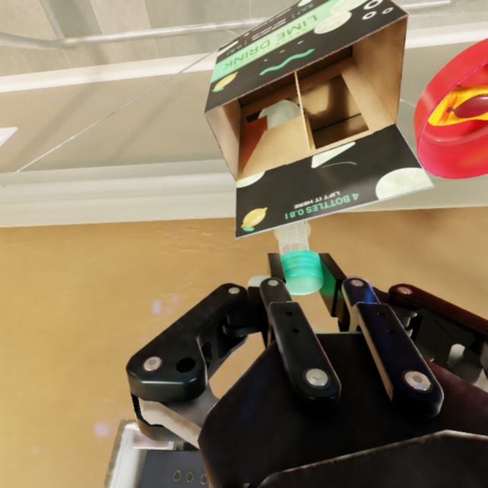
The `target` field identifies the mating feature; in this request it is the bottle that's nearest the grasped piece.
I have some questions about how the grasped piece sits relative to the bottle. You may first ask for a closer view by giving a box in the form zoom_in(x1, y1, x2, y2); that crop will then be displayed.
zoom_in(220, 190, 340, 310)
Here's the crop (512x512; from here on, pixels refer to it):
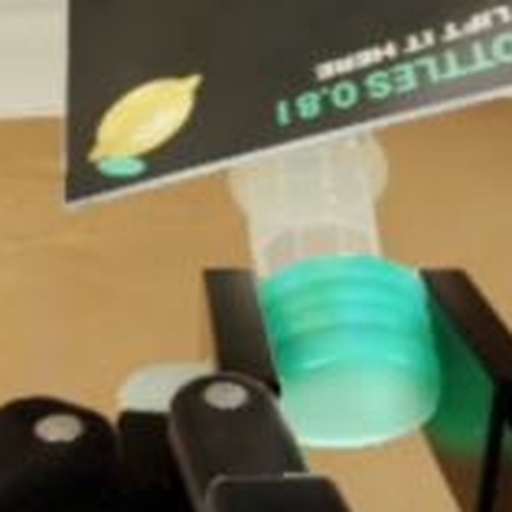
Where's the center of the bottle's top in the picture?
(316, 254)
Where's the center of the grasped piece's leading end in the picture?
(333, 304)
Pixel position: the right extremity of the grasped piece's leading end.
(427, 293)
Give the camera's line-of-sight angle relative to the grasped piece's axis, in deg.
57
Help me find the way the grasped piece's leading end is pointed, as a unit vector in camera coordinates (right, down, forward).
[0.00, -0.79, 0.61]
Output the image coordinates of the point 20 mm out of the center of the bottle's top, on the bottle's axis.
(329, 365)
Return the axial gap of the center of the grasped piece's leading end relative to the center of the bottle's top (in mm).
14
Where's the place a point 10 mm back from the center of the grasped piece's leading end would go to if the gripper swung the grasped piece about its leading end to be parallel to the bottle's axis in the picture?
(341, 364)
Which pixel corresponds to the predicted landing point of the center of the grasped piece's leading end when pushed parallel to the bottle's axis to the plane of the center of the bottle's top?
(324, 225)
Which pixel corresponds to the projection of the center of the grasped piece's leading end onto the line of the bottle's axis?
(325, 332)
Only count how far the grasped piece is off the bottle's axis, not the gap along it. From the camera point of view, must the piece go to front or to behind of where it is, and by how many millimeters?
To behind, 7 mm
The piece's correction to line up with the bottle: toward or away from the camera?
Away
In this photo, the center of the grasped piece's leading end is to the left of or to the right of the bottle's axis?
Right
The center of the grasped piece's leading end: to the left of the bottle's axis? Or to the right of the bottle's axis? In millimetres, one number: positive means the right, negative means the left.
2
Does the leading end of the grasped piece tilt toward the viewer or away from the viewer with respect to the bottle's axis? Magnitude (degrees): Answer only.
0 degrees
